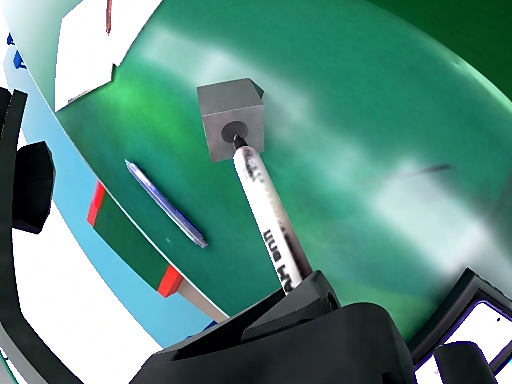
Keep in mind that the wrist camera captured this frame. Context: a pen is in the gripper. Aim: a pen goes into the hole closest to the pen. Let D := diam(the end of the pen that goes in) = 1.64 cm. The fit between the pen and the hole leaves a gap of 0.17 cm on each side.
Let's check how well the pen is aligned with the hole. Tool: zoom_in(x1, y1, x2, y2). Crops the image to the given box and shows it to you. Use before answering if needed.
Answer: zoom_in(170, 90, 300, 220)
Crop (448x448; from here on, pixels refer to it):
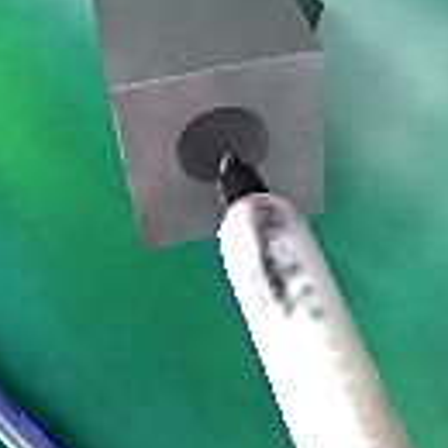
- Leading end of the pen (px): x=228, y=156
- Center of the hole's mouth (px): x=223, y=146
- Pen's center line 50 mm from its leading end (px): x=317, y=361
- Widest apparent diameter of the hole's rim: 98 px
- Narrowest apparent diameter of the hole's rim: 75 px
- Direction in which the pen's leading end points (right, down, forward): [-0.33, -0.79, 0.51]
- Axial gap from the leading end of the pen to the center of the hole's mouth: 0.007 m
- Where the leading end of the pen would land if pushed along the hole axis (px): x=222, y=136
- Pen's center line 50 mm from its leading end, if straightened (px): x=294, y=351

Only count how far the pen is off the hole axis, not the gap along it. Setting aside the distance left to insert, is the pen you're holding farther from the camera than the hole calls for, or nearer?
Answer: Nearer

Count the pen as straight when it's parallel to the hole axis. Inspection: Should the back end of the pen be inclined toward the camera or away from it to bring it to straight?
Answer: The back end should be inclined 6° toward the camera.

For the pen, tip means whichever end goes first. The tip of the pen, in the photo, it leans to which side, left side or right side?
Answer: left

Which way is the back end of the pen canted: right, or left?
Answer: It's canted right.
